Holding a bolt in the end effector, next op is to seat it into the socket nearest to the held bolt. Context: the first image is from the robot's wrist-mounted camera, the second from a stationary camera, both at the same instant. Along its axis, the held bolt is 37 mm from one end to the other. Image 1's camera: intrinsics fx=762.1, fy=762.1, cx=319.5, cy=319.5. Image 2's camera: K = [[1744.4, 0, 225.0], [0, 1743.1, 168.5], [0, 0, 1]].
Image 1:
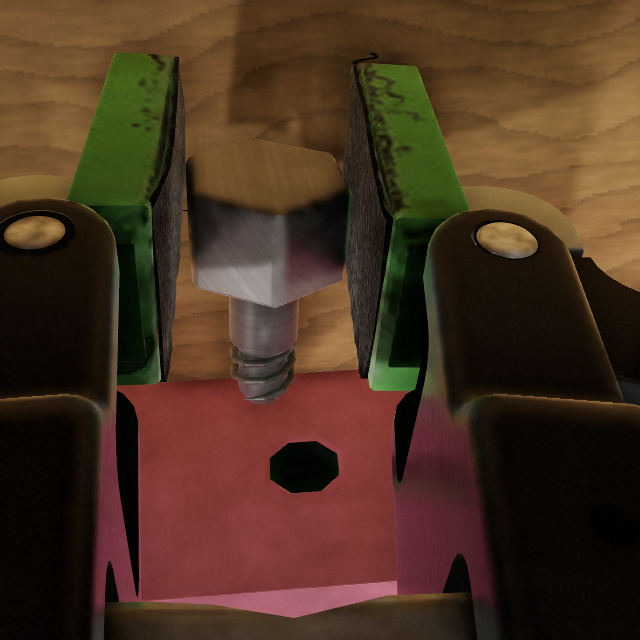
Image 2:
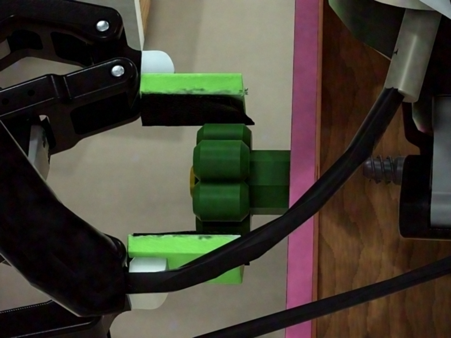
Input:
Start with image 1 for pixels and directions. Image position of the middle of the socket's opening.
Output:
(304, 462)

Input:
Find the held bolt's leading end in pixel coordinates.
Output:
(262, 394)

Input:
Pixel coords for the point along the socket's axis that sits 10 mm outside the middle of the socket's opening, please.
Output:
(301, 418)

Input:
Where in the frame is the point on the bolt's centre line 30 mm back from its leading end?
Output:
(266, 219)

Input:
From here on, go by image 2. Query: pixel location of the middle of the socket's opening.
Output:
(317, 182)

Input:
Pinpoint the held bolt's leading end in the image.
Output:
(362, 168)

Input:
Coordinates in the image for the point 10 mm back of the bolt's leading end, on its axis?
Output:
(392, 170)

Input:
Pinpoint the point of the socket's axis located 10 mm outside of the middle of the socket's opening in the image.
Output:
(347, 182)

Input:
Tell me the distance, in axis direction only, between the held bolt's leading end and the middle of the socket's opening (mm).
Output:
15 mm

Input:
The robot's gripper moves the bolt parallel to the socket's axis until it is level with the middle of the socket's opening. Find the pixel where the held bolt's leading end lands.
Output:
(317, 167)

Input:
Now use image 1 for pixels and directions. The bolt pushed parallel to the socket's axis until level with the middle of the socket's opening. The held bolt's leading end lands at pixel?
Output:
(268, 463)

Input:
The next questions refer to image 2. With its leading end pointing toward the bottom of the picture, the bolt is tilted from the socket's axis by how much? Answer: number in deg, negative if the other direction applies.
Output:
-4.2

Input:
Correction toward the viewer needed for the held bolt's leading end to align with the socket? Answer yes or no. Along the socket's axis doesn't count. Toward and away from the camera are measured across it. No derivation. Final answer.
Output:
yes

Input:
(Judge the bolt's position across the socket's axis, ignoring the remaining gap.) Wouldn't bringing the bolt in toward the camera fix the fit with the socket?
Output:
Yes

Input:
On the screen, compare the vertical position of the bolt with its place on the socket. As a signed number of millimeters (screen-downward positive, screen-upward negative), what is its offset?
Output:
-5 mm

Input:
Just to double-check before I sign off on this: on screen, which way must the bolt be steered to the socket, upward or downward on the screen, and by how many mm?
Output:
Downward, 5 mm

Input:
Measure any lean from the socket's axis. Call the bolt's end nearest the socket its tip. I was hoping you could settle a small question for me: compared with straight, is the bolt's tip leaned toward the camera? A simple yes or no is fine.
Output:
No

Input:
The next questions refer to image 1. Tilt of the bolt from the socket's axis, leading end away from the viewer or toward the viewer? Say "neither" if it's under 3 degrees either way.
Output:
neither

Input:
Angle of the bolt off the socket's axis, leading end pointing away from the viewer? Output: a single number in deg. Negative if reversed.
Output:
-0.1
